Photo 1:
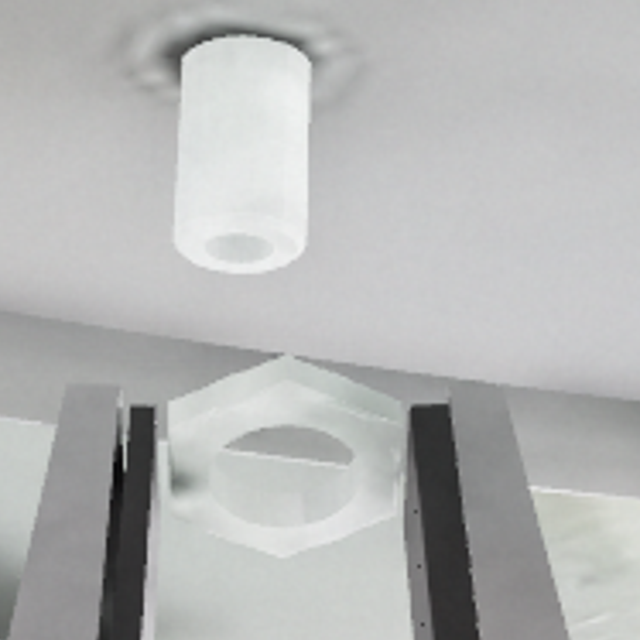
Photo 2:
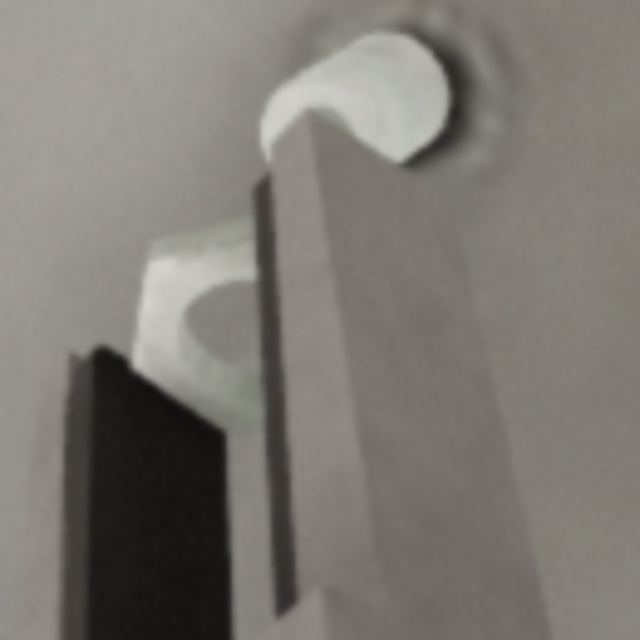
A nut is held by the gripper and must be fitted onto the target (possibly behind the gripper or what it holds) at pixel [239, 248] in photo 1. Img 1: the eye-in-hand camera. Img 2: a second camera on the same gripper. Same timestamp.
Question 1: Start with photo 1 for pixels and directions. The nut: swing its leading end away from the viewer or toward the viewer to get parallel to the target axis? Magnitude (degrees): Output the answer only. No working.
Toward, 24 deg
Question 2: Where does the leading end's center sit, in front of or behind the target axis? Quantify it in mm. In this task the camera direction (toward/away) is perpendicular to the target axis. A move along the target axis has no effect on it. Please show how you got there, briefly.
Photo 1: leading end at (283, 443), target at (239, 248)
Photo 2: leading end at (259, 312), target at (321, 139)
Let g be the gap along the axis, d the offset away from photo 1's camera, and s the offset to the right in photo 1
s ≈ 4.0 mm
In photo 1 it looks 14.7 mm out along the axis: 0.91 g + 0.42 d - 0.01 s = 14.7
In photo 2 it looks 8.1 mm across the axis (down is positive): -0.99 d + 0.16 s = 8.1
Solving: g = 19.7 mm, d = -7.5 mm
Answer: In front, 7.5 mm
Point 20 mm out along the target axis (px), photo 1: (230, 476)
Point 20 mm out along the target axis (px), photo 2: (223, 204)
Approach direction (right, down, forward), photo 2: [0.34, -0.33, 0.88]
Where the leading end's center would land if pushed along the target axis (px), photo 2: (350, 237)
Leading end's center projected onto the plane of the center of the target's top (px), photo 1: (289, 210)
